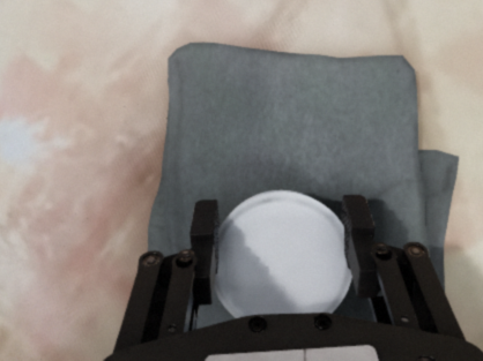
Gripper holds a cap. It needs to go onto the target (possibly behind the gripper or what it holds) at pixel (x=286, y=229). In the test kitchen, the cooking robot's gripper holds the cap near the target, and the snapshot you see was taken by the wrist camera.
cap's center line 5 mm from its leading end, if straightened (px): [277, 259]
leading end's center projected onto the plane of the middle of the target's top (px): [288, 242]
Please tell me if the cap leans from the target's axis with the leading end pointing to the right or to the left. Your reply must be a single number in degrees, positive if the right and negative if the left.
-15
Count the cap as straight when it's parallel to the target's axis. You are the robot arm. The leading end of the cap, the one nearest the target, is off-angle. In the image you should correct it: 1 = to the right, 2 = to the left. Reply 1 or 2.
1
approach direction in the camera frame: [0.23, -0.10, 0.97]
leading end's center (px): [280, 254]
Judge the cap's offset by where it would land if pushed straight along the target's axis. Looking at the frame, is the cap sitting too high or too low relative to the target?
Too low
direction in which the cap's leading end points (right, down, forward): [-0.03, -0.05, 1.00]
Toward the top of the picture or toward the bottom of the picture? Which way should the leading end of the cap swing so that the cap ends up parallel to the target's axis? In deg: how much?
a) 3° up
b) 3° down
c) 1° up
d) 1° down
a
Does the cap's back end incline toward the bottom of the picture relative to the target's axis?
no
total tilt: 16°
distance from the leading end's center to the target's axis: 6 mm
